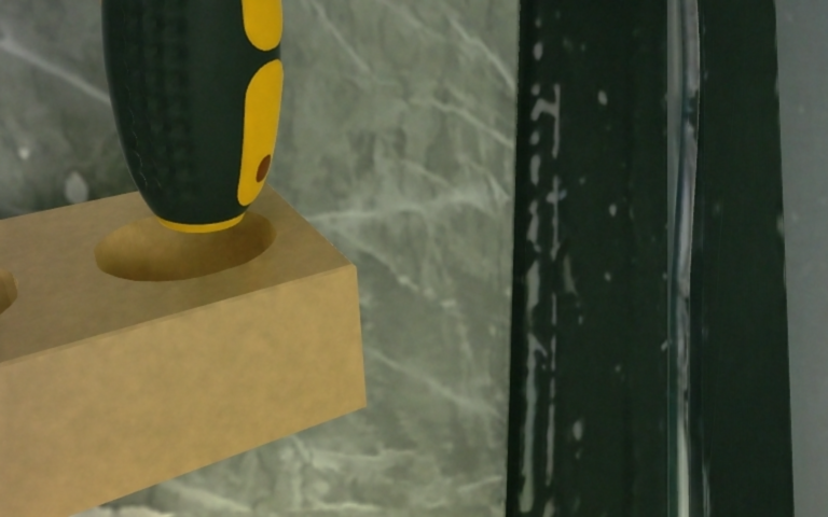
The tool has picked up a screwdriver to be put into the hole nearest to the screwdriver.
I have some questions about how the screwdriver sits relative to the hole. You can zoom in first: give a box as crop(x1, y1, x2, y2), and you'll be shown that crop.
crop(0, 0, 370, 370)
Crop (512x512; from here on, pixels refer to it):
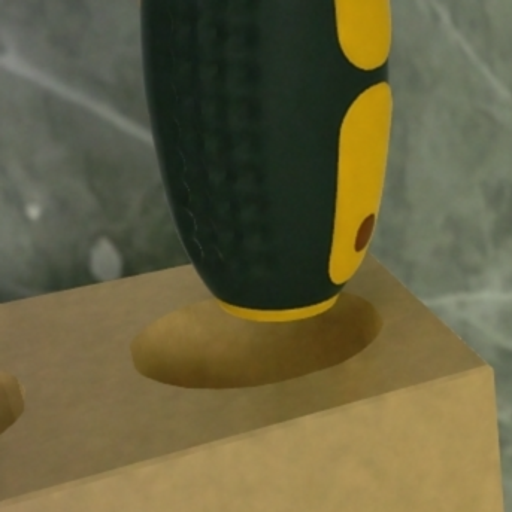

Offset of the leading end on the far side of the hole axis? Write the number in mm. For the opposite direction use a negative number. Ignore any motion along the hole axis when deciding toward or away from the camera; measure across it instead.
2

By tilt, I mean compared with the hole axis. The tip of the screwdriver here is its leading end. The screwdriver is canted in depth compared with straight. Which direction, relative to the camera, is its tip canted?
Away from the camera

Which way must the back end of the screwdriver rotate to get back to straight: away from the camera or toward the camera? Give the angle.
Away from the camera, 4°

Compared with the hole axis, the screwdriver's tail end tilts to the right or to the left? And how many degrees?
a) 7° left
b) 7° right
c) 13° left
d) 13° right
b

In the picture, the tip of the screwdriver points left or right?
left

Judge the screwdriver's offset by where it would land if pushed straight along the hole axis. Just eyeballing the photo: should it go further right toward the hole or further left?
It should go further left.

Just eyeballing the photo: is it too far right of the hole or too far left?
It's too far right.
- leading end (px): x=278, y=300
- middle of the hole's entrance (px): x=258, y=333
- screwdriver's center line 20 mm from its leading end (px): x=273, y=174
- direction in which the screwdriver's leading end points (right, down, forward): [-0.10, 0.87, 0.49]
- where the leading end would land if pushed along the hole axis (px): x=282, y=323
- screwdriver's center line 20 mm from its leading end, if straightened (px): x=256, y=172
